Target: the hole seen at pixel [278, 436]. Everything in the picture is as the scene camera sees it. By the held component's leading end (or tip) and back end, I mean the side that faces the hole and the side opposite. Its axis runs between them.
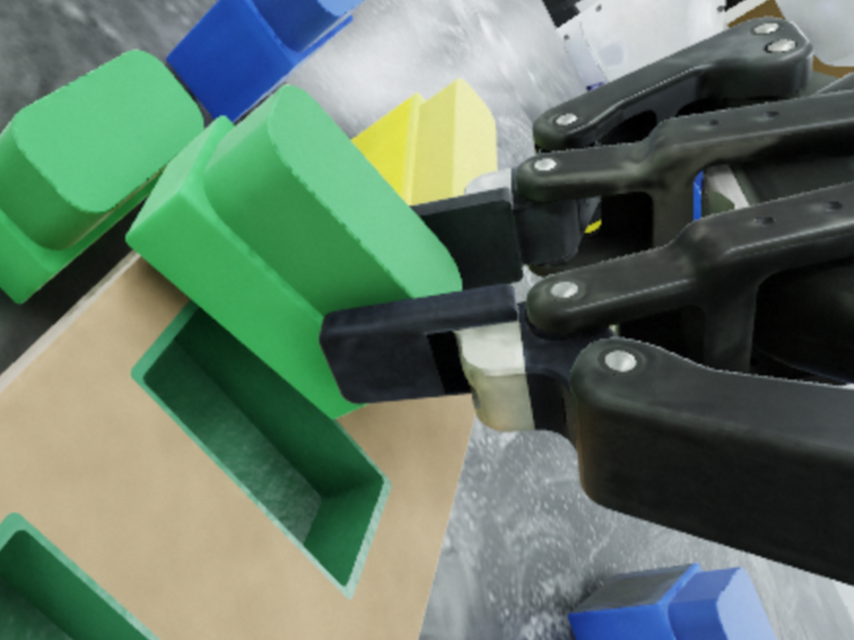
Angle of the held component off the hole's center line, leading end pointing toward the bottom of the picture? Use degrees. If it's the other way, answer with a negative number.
+1
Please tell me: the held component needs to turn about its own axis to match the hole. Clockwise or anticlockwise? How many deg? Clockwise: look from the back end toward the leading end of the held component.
Clockwise, 11°
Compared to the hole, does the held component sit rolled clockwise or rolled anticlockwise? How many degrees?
Anticlockwise, 11°
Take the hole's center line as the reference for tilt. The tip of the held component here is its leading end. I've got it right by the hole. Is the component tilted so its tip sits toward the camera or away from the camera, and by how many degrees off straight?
Tip toward the camera, 4°
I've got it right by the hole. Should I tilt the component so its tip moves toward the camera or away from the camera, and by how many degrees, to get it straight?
Tip away from the camera, 4°
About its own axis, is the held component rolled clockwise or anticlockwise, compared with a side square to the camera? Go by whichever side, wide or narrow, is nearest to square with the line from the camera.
Anticlockwise
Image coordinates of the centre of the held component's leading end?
(253, 292)
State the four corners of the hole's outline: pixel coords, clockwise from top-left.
(214, 288), (385, 480), (345, 589), (140, 378)
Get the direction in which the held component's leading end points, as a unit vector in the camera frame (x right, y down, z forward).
[-0.70, 0.40, 0.59]
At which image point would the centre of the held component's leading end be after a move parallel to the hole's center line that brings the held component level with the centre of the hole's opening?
(242, 299)
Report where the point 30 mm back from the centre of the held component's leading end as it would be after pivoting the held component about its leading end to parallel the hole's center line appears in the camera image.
(351, 231)
